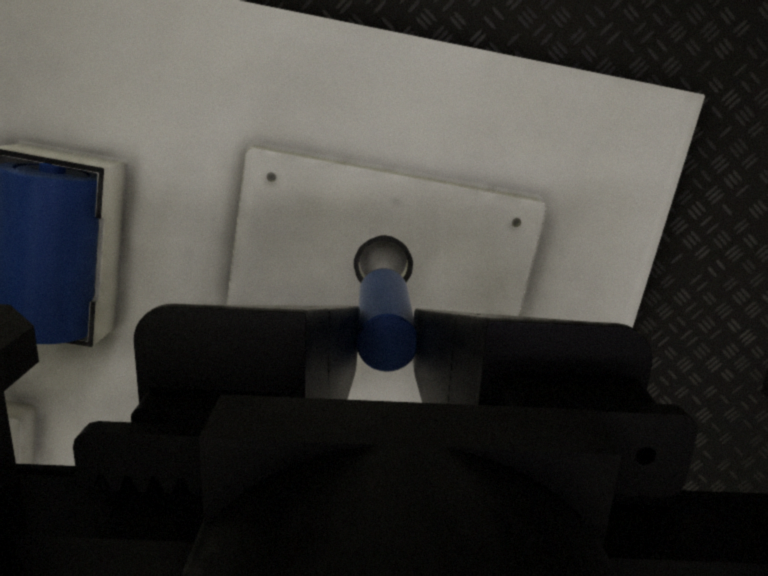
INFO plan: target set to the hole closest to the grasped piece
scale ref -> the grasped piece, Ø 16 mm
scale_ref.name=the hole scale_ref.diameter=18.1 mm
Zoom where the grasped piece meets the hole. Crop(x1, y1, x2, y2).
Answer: crop(310, 200, 460, 350)
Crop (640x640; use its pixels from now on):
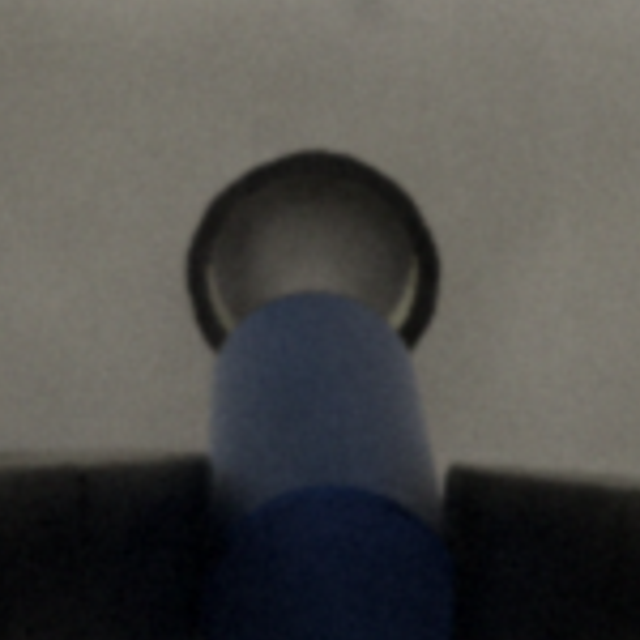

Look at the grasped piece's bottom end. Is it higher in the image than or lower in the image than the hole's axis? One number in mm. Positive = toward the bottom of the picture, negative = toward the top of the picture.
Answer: +2.5

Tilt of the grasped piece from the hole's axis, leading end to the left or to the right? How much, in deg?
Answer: left, 1°
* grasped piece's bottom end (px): (313, 389)
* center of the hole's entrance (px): (312, 276)
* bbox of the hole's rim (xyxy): [208, 174, 417, 377]
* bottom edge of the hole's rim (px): (312, 377)
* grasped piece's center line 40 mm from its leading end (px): (326, 564)
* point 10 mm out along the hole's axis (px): (313, 305)
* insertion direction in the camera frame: [-0.01, -0.28, 0.96]
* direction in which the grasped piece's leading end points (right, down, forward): [-0.02, -0.27, 0.96]

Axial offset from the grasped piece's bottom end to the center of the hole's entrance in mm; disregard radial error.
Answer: Hard to tell from nearly end-on: probably 18 to 42 mm. A side view would help.
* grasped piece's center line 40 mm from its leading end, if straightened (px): (320, 565)
